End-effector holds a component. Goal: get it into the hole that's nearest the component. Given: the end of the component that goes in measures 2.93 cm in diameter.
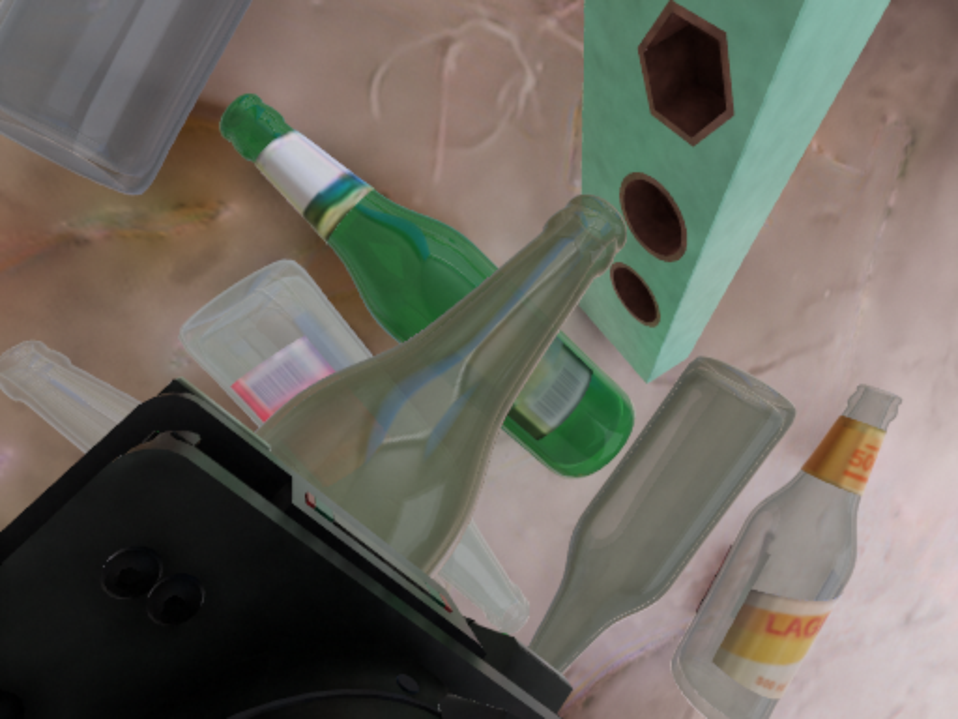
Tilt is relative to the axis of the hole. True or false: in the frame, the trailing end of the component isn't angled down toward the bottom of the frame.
False
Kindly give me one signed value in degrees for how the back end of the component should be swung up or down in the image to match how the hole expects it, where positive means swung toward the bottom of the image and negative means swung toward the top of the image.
-14°
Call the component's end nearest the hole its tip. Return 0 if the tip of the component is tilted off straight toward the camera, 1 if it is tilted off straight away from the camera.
1
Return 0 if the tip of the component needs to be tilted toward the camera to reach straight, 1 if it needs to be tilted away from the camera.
0
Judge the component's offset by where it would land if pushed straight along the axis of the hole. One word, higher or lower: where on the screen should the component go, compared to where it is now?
lower
